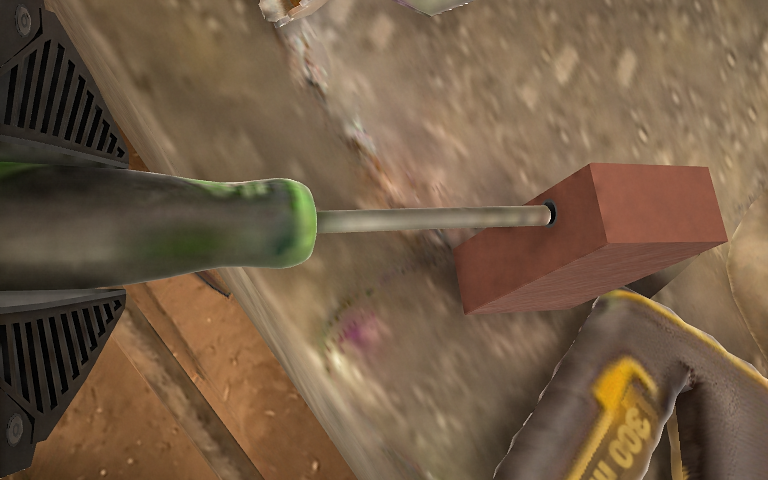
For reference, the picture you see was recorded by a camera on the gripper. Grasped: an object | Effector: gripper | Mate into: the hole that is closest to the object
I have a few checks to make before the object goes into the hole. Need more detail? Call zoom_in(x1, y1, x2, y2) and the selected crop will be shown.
zoom_in(430, 130, 590, 290)
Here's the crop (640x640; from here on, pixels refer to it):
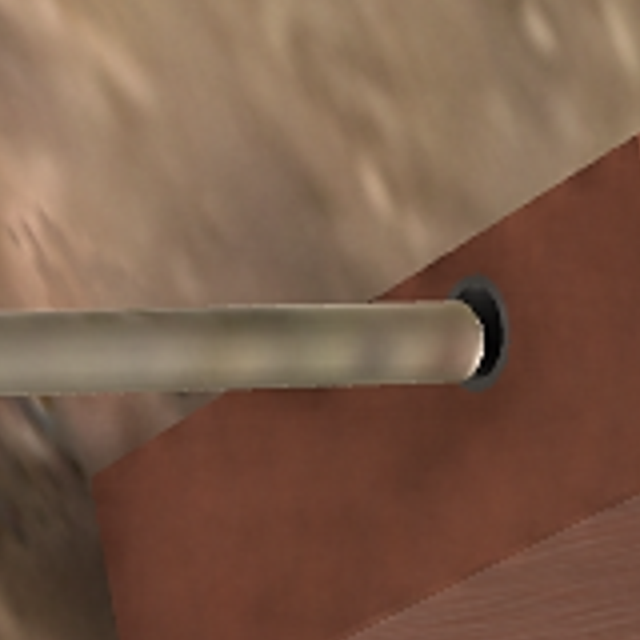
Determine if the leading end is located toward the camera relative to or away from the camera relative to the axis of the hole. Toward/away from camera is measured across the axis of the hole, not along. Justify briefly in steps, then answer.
Leading end at [467, 342], hole at [475, 332]
Gap along the axis ≈ 5.3 mm
Pushed straight in, it lands at [529, 342]
Its miss has a component of 54.2 px toward the camera
Scale that way ≈ 8.84 px/mm
Offset = 54.2 / 8.84 = 6.1 mm
=> toward
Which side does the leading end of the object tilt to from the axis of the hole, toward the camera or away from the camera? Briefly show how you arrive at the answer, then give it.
If it were straight, the object would be seen about 53° from end-on
It's seen about 57° from end-on
Its tail end leans 57 - 53 = 4° away from the camera, so its leading end points toward the camera
=> toward
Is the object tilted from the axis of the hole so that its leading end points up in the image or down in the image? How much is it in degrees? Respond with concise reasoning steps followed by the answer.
Leading end at [467, 342]
30 mm back along its center line: [80, 342]
If it were straight, that would be at [96, 340]
The difference has a component of 2.1 px down in the image
At about 15.25 px/mm, that's 2.1 / 15.25 = 0.1 mm
Its tail end leans asin(0.1 / 30) = 0° that way
=> 0°
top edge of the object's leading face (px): [468, 301]
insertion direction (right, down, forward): [0.89, -0.01, 0.46]
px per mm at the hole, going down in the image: 14.1
